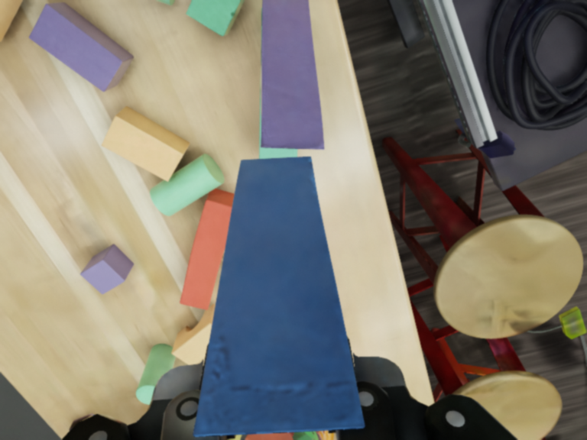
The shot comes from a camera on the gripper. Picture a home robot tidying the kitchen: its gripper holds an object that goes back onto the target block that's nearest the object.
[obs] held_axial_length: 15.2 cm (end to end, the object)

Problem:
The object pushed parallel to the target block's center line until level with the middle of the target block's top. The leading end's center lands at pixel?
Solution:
(278, 129)
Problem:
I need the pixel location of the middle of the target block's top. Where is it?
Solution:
(278, 138)
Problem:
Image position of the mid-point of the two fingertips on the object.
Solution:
(279, 313)
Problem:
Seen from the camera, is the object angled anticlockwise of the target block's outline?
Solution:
Yes
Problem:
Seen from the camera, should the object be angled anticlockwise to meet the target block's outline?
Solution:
No
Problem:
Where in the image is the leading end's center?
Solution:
(279, 220)
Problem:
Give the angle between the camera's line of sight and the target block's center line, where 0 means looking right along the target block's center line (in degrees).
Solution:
17 degrees
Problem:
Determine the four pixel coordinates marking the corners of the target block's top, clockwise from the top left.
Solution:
(259, 90), (301, 92), (296, 180), (258, 179)
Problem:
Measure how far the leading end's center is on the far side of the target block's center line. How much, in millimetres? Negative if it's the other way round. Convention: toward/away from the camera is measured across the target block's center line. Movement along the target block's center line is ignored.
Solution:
-8.1
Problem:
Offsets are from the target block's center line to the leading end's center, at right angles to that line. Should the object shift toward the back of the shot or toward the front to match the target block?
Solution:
Toward the back
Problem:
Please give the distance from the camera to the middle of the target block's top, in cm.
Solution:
40.9 cm
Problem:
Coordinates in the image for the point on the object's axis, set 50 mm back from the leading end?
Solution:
(279, 274)
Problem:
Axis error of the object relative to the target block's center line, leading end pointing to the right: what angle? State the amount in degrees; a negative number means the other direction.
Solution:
0
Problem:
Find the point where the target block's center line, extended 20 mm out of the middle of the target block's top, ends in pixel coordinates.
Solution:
(279, 144)
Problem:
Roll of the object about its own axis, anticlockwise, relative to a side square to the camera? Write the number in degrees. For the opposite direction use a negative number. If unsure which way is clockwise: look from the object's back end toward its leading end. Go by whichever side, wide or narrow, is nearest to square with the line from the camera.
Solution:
2
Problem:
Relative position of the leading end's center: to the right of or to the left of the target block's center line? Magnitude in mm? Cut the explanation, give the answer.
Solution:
Left, 0.3 mm
